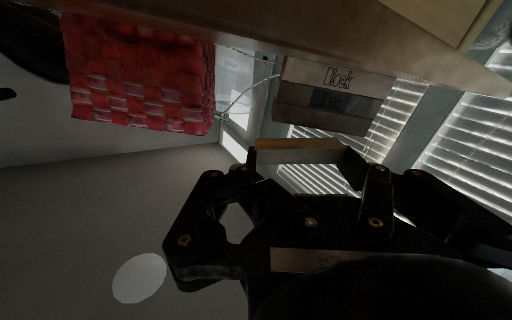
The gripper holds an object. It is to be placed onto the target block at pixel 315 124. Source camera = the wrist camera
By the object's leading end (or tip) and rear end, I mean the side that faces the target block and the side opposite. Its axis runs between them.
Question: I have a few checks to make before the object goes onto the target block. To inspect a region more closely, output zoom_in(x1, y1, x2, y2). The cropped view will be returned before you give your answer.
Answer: zoom_in(170, 30, 410, 270)
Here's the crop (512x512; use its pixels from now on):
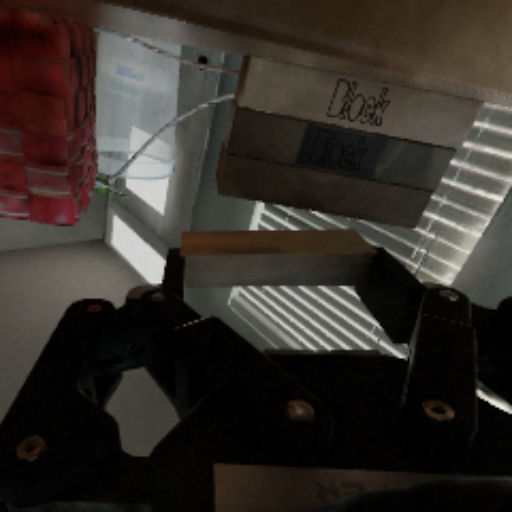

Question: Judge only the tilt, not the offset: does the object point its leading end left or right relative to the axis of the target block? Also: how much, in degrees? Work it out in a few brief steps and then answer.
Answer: Leading end at (272, 240)
10 mm back along its center line: (270, 262)
If it were straight, that would be at (265, 262)
The difference has a component of 4.8 px right
At about 2.44 px/mm, that's 4.8 / 2.44 = 2.0 mm
Its rear end leans asin(2.0 / 10) = 12° that way, so its leading end points left
Answer: Left, 12°

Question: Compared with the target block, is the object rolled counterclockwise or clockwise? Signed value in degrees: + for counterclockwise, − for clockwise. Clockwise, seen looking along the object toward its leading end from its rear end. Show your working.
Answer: Across its leading end, its midline runs from (180, 242) to (366, 239)
Matched to the target block, that would run from (180, 241) to (366, 239)
So it's rolled about 0°
Answer: 0

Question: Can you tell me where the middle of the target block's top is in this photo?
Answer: (309, 201)

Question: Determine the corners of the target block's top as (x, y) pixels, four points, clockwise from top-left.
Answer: (214, 175), (387, 206), (416, 230), (217, 195)

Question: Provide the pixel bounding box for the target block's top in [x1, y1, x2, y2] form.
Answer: [214, 175, 416, 230]

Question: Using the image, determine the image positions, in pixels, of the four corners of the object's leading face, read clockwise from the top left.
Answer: (181, 230), (354, 228), (378, 252), (179, 254)

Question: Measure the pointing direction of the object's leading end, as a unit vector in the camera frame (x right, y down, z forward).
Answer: [-0.02, -0.88, -0.47]

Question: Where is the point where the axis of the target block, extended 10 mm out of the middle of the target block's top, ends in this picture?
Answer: (301, 224)

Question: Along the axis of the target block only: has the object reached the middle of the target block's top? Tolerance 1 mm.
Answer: No

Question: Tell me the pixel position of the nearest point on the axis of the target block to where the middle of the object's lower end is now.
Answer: (295, 241)

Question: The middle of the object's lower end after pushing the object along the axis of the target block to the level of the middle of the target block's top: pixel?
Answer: (285, 199)
